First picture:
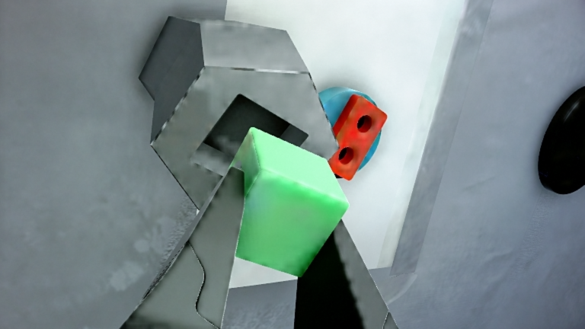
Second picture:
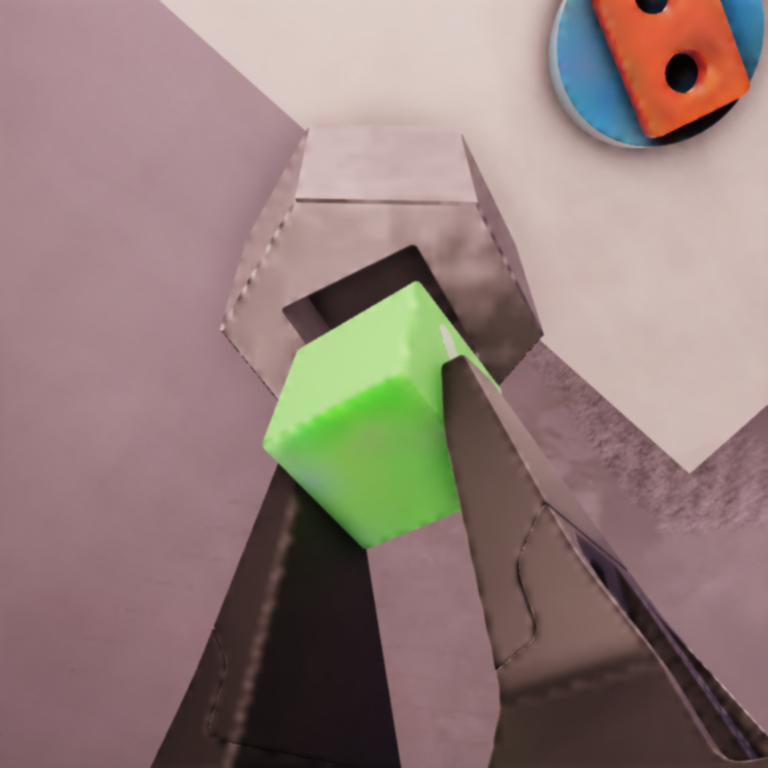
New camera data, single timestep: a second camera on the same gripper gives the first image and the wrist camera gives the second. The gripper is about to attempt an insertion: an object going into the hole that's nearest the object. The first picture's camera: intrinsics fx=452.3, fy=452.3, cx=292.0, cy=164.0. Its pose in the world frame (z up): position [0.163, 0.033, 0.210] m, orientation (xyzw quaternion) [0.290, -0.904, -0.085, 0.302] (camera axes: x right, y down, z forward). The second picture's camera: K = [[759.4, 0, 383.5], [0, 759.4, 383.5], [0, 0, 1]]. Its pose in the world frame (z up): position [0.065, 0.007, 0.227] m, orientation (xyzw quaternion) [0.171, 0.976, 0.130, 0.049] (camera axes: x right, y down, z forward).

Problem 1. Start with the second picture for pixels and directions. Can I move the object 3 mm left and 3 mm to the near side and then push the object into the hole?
Not yet. That move goes the wrong way. Tilt the object's rear end 7° right, pivoting on its leading end. Roll it 8° clockwise, as seen from its rear end. Shift the object 3 mm left and 3 mm to the far side. Then slide it straight in.
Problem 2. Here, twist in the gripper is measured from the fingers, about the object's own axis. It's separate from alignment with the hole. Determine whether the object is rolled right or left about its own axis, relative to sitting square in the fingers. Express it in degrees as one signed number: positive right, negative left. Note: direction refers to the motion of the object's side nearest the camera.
-1
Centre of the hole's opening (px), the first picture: x=250, y=147
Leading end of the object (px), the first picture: x=269, y=177
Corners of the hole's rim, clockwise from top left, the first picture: x=238, y=92, x=309, y=135, x=259, y=193, x=188, y=159
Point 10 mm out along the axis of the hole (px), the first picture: x=253, y=163
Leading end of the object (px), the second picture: x=399, y=369
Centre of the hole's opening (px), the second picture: x=382, y=333
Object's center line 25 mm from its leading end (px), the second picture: x=382, y=461
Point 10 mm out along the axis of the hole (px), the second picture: x=383, y=362
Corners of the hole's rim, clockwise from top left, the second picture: x=279, y=309, x=415, y=242, x=480, y=357, x=355, y=411
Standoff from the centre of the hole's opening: 17 mm
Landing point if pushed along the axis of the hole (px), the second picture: x=397, y=319
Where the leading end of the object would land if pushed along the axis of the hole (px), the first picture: x=262, y=149
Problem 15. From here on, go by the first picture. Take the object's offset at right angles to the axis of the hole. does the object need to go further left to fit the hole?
yes
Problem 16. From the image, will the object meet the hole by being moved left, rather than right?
Yes
